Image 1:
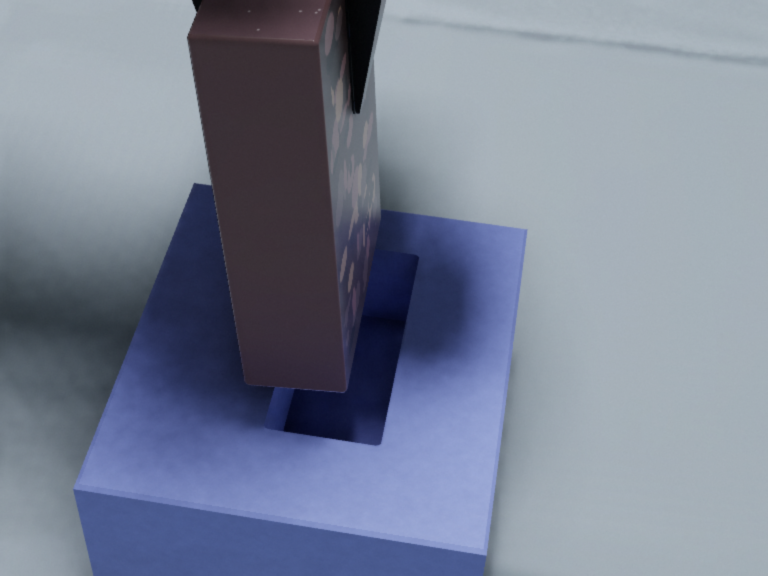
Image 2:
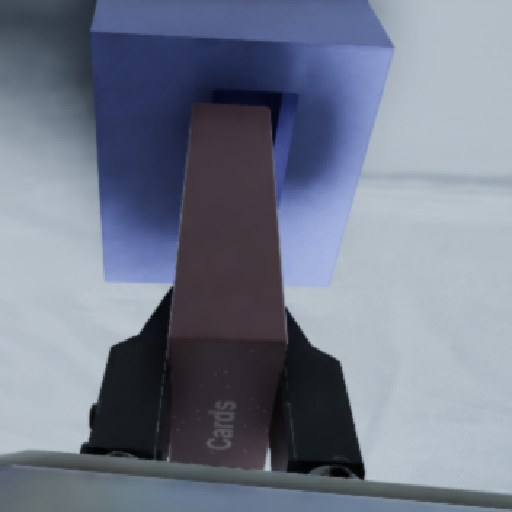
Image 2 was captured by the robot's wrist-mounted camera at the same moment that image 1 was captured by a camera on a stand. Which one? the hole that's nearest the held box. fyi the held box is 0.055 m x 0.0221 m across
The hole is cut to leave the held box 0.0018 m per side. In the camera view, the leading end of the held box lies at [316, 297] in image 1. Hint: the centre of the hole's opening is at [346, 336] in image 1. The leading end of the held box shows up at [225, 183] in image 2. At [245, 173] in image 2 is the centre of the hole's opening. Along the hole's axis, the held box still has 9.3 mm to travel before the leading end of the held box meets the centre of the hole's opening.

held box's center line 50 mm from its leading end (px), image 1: [299, 122]
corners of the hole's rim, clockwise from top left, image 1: [316, 240], [419, 255], [380, 446], [262, 428]
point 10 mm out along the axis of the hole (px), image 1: [346, 306]
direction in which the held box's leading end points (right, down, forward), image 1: [0.03, 0.70, 0.72]
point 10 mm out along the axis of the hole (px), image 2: [248, 191]
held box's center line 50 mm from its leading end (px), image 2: [223, 296]
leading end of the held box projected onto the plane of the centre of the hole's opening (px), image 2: [224, 166]
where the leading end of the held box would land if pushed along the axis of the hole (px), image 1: [316, 324]
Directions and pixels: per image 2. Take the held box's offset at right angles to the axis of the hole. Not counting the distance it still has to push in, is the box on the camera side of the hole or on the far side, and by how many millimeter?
On the camera side, 3.6 mm.
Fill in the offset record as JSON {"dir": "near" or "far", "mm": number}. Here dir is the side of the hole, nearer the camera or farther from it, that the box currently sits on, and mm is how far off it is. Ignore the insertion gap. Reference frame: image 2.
{"dir": "near", "mm": 3.6}
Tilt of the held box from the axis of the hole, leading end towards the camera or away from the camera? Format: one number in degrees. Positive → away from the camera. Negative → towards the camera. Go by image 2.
+1.0
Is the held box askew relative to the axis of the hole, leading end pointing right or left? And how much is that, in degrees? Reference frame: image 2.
right, 3.9°
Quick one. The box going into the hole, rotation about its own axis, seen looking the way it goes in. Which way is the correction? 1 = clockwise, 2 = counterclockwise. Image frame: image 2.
1
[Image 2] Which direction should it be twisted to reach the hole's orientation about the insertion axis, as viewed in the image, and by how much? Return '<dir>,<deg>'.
clockwise,1.7
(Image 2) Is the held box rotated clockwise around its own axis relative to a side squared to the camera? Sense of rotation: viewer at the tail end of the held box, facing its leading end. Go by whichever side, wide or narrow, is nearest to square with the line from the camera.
yes
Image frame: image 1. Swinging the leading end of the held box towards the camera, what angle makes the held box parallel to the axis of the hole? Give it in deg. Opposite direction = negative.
-1.0
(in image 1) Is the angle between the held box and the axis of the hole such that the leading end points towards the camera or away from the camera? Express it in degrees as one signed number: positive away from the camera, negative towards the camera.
-1.0
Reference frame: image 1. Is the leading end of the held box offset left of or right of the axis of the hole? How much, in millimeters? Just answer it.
left, 6.8 mm
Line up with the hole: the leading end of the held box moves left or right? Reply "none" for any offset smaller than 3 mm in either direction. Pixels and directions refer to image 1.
right
